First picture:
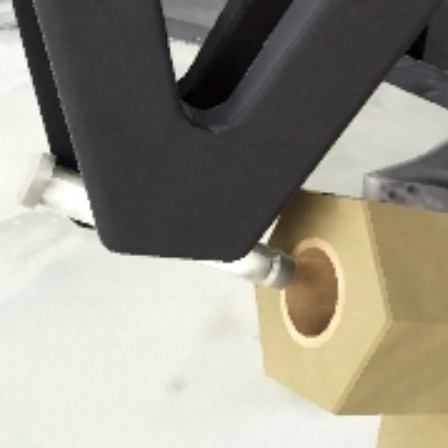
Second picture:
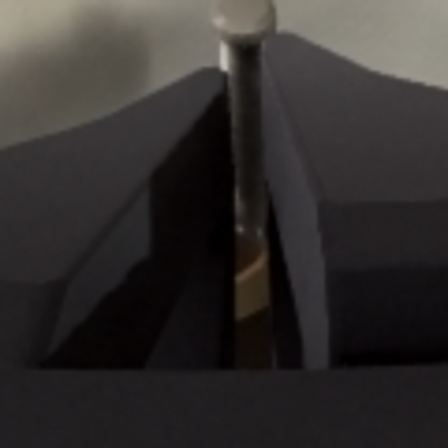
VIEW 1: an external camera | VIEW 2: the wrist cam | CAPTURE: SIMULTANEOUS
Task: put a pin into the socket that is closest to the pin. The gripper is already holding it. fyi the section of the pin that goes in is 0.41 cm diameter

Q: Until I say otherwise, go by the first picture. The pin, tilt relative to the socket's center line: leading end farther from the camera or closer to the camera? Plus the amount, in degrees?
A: Closer, 9°
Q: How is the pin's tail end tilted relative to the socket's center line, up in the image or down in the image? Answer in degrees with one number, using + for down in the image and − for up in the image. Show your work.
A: Leading end at x=286, y=273
20 mm back along its center line: x=115, y=209
If it were straight, that would be at x=113, y=256
The difference has a component of 47.4 px up in the image
At about 10.68 px/mm, that's 47.4 / 10.68 = 4.4 mm
Its tail end leans asin(4.4 / 20) = 13° that way, so its leading end points down in the image
Answer: -13
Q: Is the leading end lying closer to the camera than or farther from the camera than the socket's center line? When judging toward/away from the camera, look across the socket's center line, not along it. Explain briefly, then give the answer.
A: The first picture: leading end at x=286, y=273, socket at x=310, y=291
The second picture: leading end at x=256, y=233, socket at x=221, y=248
Let g be the gap along the axis, d the offset away from the first picture's camera, and s the offset downward in the first picture
s ≈ -1.6 mm
In the first picture it looks 2.7 mm out along the axis: 0.79 g + 0.61 d + 0.01 s = 2.7
In the second picture it looks 3.7 mm across the axis (right is positive): 0.97 d - 0.22 s = 3.7
Solving: g = 0.8 mm, d = 3.5 mm
Answer: Farther
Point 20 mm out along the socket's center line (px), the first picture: x=134, y=275
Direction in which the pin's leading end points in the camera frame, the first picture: [0.87, 0.41, 0.30]
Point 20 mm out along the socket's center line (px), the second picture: x=155, y=94
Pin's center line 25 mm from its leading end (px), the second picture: x=245, y=45
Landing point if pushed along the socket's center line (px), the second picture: x=258, y=238
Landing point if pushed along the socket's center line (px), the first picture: x=292, y=274
